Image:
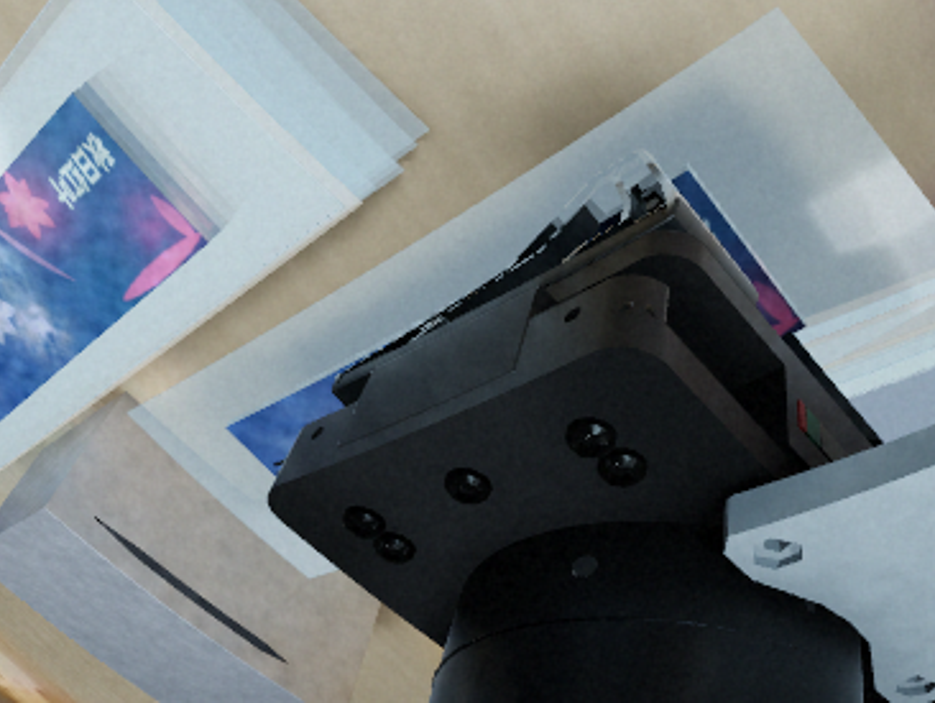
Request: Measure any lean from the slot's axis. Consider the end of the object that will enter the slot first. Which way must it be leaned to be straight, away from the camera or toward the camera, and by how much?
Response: Away from the camera, 2°
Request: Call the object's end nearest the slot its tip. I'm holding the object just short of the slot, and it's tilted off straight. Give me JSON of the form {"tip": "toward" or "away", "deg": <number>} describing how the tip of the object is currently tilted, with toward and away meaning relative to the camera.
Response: {"tip": "toward", "deg": 2}
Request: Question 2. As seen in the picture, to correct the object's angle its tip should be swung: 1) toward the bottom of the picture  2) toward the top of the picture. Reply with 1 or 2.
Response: 1
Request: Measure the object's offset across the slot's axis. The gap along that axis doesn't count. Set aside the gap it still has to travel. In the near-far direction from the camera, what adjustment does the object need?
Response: Move it nearer the camera.
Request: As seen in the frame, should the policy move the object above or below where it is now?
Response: Below
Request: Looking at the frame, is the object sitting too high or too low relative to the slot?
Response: Too high
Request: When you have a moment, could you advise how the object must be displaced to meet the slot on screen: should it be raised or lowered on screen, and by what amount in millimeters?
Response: Lowered, 22.2 mm
